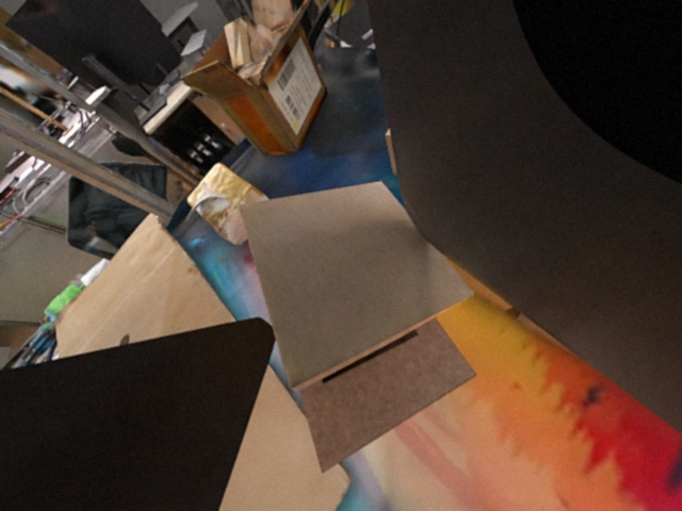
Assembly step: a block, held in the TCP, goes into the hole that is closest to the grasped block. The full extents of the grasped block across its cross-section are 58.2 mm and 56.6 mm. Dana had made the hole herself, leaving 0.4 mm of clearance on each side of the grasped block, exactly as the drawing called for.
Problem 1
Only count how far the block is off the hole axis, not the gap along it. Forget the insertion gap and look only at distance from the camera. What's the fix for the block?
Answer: Move it away from the camera.
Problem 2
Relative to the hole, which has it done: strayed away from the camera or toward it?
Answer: toward
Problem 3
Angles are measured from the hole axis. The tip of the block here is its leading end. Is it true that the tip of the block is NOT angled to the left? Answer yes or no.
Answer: no
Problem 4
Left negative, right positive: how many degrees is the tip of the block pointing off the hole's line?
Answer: -8°
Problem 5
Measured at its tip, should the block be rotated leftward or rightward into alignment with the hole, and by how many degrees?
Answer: Rightward, 8°
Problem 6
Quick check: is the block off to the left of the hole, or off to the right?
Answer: It's off to the left.
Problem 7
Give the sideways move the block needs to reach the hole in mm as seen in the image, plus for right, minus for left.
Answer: +12.1 mm
